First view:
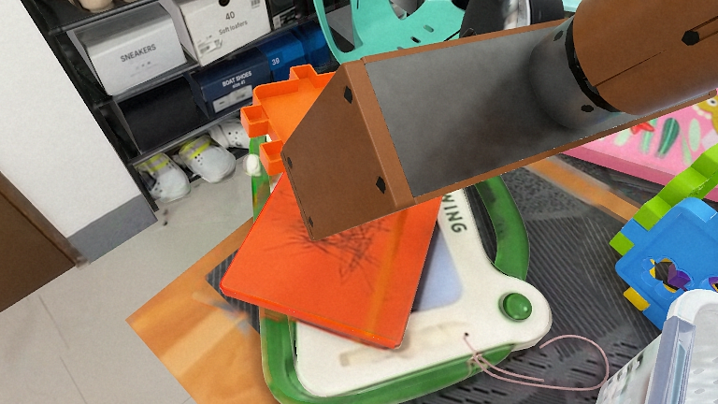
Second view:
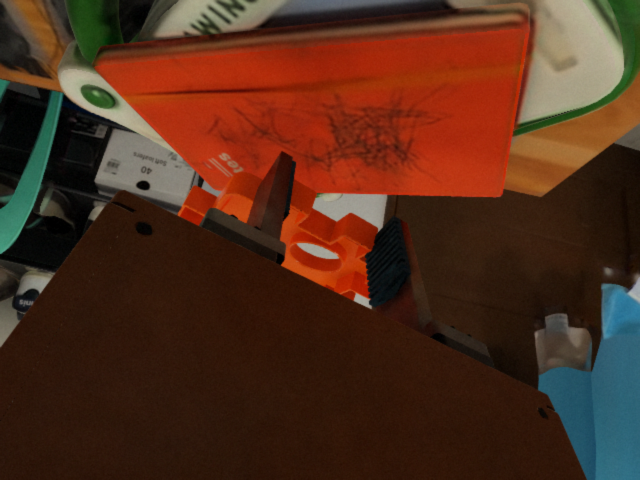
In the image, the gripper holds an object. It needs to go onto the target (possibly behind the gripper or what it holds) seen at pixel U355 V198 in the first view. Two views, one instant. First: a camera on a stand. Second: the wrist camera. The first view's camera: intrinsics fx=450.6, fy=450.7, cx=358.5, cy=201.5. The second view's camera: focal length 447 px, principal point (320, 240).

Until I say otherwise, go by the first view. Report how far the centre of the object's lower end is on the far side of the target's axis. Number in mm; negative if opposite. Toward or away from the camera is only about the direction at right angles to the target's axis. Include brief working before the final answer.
The first view: leading end at (330, 132), target at (355, 198)
The second view: leading end at (288, 240), target at (315, 137)
Let g be the gap along the axis, d the offset away from the first view's camera, and s the offset to the right in the first view
s ≈ -18.8 mm
In the first view it looks 49.7 mm out along the axis: 0.59 g + 0.8 d + 0.03 s = 49.7
In the second view it looks 61.7 mm out along the axis: 0.83 g + 0.39 d - 0.4 s = 61.7
Solving: g = 54.7 mm, d = 22.5 mm
Answer: 22.5
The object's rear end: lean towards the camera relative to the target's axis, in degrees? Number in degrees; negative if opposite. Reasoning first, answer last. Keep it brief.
Leading end at (330, 132)
10 mm back along its center line: (331, 122)
If it were straight, that would be at (329, 122)
The difference has a component of 0.2 px farther from the camera
At about 0.96 px/mm, that's 0.2 / 0.96 = 0.2 mm
Its rear end leans asin(0.2 / 10) = 1° that way, so its leading end points closer to the camera
Answer: -1
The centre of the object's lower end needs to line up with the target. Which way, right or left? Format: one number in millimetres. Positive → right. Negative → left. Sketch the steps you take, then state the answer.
Leading end at (330, 132), target at (355, 198)
Gap along the axis ≈ 55.1 mm
Pushed straight on, it lands at (332, 178)
Its miss has a component of 22.4 px left
Scale that way ≈ 1.19 px/mm
Offset = 22.4 / 1.19 = 18.8 mm
Answer: 18.8
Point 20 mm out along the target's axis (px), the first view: (355, 183)
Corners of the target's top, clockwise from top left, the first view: (324, 98), (461, 131), (401, 345), (218, 285)
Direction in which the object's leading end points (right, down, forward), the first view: [-0.18, 0.60, 0.78]
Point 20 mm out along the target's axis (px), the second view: (308, 167)
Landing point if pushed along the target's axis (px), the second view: (305, 161)
